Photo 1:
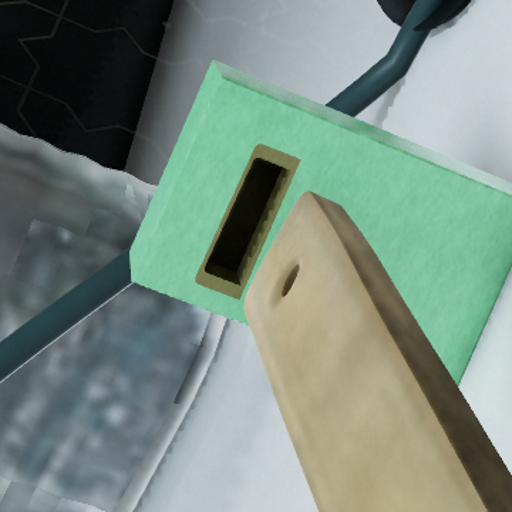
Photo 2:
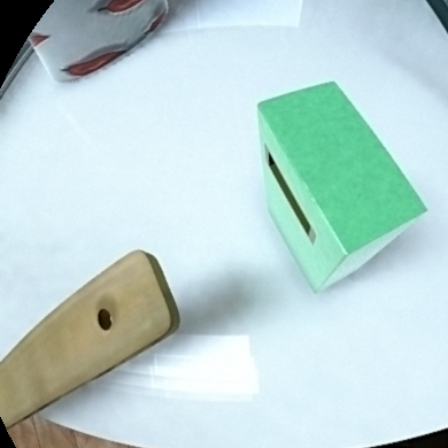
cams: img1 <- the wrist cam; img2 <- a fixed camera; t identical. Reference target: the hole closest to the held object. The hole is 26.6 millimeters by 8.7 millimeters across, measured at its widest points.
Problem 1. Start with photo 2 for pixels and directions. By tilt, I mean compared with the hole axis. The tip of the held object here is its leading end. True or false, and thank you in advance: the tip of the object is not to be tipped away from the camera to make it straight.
False
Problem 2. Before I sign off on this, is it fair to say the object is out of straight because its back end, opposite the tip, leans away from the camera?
Yes
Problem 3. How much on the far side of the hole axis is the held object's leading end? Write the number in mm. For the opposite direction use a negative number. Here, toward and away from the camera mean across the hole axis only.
-2
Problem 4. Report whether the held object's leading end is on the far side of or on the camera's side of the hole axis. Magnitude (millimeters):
Camera's side, 2 mm
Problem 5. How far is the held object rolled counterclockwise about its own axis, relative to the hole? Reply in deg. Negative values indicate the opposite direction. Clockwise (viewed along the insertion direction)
-4
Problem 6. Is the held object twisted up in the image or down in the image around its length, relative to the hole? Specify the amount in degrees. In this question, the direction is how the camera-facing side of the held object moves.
Down, 4°
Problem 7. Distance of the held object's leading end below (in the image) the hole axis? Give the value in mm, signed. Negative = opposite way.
6
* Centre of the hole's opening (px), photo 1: (247, 220)
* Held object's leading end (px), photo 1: (287, 250)
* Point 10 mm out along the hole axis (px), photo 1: (251, 233)
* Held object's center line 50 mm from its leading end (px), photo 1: (334, 349)
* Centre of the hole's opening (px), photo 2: (287, 192)
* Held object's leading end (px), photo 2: (163, 284)
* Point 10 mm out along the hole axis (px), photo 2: (256, 207)
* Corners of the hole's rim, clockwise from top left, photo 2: (268, 150), (310, 226), (308, 236), (269, 166)
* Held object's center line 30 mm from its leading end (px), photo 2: (94, 329)
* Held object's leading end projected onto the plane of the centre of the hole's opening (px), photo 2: (297, 211)
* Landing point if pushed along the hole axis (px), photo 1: (261, 194)
